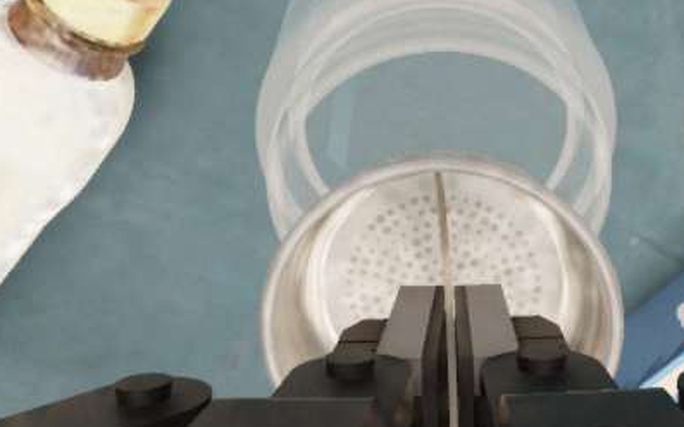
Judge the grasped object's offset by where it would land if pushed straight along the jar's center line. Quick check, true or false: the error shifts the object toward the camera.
False
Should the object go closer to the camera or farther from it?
Closer
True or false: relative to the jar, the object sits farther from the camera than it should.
True
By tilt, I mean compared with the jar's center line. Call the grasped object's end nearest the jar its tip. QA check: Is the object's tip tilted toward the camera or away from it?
The tip is tilted 13° away from the camera.
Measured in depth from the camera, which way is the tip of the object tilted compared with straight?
Away from the camera
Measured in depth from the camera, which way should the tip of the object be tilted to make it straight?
Toward the camera
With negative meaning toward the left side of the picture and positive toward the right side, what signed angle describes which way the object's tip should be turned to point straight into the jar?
-2°
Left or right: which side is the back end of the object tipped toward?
Left
